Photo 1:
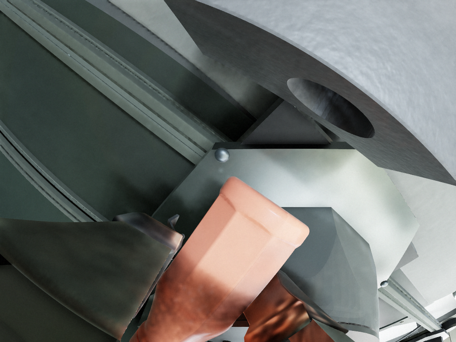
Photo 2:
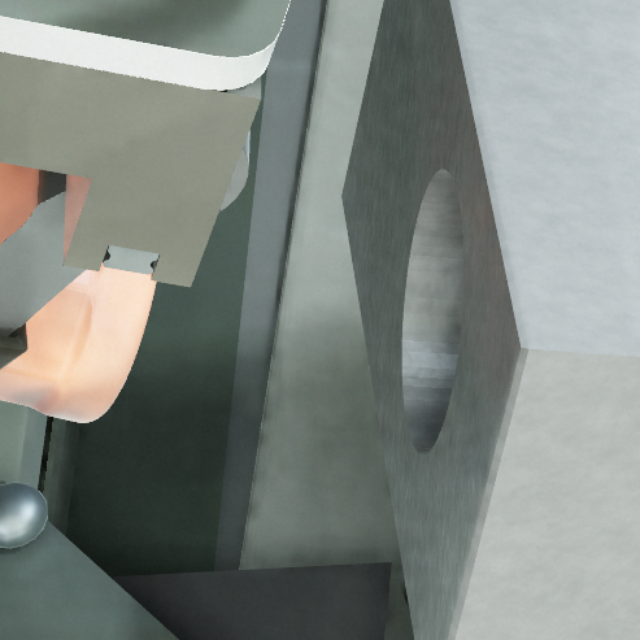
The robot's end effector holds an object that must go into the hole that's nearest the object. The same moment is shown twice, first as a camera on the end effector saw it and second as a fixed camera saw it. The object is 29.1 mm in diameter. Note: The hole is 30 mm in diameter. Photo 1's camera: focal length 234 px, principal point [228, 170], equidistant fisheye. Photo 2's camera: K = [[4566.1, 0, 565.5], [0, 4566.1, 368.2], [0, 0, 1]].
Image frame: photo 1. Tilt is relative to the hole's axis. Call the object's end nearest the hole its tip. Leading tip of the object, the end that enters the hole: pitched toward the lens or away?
Away
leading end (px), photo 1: [271, 201]
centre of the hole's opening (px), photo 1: [330, 109]
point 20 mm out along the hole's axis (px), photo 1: [294, 166]
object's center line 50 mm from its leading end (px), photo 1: [182, 317]
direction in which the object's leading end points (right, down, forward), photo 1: [0.57, -0.82, -0.01]
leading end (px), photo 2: [126, 289]
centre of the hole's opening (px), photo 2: [432, 311]
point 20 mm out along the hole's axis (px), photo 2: [243, 298]
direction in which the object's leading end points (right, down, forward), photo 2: [0.93, 0.21, 0.31]
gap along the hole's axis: 32.2 mm
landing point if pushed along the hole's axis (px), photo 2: [432, 311]
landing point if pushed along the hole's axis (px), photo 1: [330, 109]
